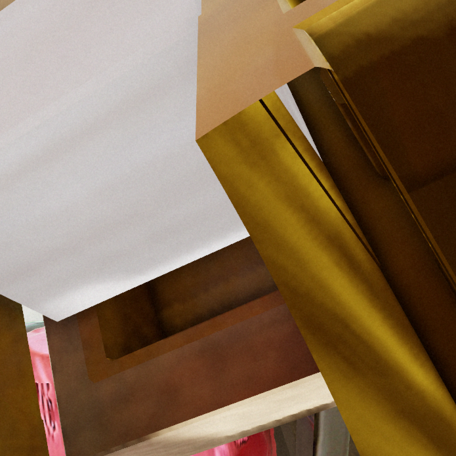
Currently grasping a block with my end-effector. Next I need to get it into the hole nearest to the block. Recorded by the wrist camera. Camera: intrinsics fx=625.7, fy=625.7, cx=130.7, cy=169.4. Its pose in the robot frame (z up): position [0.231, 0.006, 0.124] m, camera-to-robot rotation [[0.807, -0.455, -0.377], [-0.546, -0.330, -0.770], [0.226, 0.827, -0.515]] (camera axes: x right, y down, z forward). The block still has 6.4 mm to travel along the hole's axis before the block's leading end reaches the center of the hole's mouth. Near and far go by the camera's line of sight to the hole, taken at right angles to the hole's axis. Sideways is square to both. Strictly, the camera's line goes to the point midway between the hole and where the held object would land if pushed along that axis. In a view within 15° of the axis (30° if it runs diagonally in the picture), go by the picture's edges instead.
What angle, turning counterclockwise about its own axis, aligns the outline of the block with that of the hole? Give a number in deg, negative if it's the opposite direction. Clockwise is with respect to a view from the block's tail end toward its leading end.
+1.2
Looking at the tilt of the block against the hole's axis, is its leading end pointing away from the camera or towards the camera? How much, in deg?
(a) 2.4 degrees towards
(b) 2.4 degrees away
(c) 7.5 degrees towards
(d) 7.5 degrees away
c
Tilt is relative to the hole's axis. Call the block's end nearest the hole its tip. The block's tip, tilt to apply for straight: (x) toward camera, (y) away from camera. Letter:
y
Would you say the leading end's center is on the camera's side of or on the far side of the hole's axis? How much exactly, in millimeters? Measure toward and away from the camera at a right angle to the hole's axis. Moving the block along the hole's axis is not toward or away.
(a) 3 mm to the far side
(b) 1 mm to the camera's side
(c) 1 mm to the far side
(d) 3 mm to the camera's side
a
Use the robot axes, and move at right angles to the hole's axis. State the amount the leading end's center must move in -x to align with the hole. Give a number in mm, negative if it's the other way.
-1
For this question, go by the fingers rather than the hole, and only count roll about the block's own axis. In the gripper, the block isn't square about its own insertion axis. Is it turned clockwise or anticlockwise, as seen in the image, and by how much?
clockwise, 1.6°
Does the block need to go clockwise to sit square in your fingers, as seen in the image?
No
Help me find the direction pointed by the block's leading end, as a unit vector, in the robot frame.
[-0.01, -0.98, 0.17]
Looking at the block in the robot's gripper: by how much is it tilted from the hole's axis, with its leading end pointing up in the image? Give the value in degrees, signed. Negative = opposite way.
-6.7
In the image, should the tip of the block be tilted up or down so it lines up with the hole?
up
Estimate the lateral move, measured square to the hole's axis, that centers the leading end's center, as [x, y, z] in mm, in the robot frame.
[1.5, 0.0, 2.3]
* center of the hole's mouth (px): (215, 227)
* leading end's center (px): (173, 201)
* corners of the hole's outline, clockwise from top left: (77, 223), (329, 84), (406, 234), (107, 363)
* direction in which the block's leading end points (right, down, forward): [0.57, 0.47, 0.67]
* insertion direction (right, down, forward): [0.55, 0.33, 0.77]
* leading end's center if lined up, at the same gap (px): (189, 212)
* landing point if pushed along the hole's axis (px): (199, 216)
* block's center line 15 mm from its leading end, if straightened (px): (96, 155)
